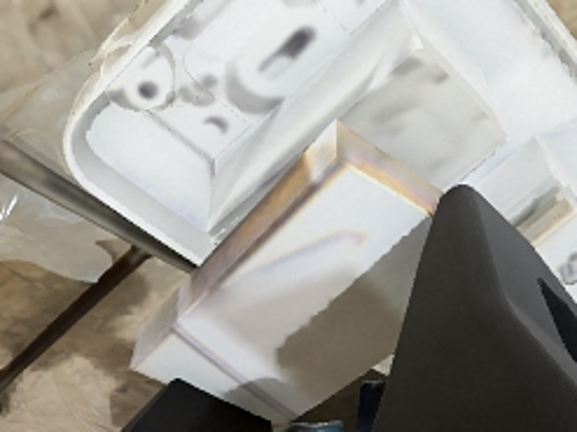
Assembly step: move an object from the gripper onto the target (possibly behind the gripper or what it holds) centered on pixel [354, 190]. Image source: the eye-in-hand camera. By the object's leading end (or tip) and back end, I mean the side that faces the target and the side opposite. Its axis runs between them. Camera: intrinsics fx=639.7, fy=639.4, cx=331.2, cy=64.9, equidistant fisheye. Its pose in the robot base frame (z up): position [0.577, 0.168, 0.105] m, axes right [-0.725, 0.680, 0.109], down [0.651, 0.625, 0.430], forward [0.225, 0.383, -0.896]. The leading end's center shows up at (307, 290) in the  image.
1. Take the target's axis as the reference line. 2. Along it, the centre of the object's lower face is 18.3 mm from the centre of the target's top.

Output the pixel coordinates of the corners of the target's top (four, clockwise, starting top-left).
(199, 235), (421, 44), (512, 139), (301, 302)

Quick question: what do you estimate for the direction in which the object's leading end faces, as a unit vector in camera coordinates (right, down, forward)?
[-0.01, -0.44, 0.90]

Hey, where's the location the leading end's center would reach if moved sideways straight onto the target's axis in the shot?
(374, 272)

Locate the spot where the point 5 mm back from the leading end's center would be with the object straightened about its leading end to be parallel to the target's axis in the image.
(310, 317)

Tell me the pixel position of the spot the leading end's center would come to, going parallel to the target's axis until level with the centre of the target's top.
(298, 206)

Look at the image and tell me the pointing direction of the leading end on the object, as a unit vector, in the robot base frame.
[-0.08, 0.07, -0.99]

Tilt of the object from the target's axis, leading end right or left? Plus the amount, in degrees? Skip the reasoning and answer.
6° right

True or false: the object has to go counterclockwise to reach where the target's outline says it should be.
False.

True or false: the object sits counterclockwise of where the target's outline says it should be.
True.

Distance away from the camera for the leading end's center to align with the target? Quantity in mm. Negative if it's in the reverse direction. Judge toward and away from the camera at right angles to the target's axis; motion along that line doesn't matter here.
-1.3

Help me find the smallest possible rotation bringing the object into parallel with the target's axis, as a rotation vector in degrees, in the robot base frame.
[-4, -4, 0]

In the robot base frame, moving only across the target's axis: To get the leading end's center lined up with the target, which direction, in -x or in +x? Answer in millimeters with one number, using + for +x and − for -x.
-8.1

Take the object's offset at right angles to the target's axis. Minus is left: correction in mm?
9.1 mm

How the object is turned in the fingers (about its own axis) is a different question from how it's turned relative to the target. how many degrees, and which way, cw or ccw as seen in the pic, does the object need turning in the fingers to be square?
7° cw

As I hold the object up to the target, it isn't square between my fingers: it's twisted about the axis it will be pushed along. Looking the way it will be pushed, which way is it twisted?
Counterclockwise
